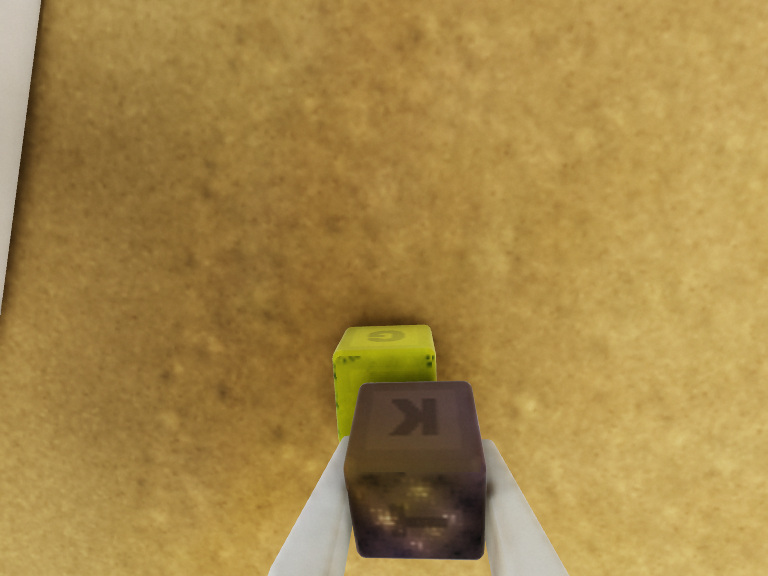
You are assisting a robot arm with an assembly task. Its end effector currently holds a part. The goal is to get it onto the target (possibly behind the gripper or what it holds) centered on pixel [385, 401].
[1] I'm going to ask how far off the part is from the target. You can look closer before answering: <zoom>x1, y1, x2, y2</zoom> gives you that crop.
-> <zoom>270, 240, 590, 560</zoom>
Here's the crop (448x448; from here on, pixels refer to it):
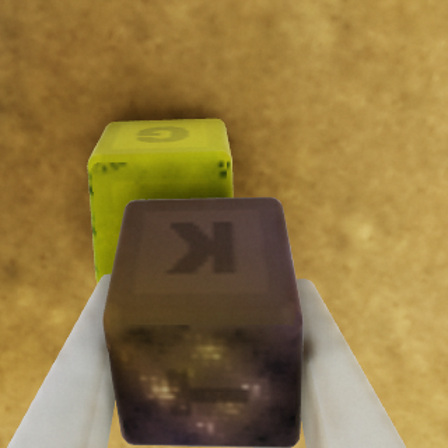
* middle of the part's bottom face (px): [205, 254]
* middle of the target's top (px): [161, 225]
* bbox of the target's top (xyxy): [87, 156, 233, 290]
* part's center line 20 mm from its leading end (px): [205, 320]
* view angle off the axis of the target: 25.3°
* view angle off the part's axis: 42.4°
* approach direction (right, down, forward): [0.06, -0.17, 0.98]
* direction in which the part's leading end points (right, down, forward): [0.07, -0.42, 0.90]
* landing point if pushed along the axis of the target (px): [205, 245]
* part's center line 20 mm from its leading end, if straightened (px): [207, 300]

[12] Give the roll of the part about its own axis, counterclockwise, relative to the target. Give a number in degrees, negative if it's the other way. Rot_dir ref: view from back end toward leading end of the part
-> 1.0

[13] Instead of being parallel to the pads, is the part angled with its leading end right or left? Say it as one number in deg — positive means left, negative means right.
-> -0.4

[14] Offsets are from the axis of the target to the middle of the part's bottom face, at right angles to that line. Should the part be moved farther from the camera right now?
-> No

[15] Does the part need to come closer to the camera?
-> Yes.

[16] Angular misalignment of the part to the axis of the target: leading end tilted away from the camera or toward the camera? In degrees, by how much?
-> 14.9° toward

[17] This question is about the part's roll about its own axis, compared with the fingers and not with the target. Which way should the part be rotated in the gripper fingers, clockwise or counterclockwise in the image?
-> Clockwise

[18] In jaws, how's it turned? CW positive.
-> -2.8°

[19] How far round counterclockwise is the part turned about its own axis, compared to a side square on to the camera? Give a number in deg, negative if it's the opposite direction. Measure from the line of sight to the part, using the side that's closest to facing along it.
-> 2.9

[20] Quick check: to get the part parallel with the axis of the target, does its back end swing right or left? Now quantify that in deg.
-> 0.7° right
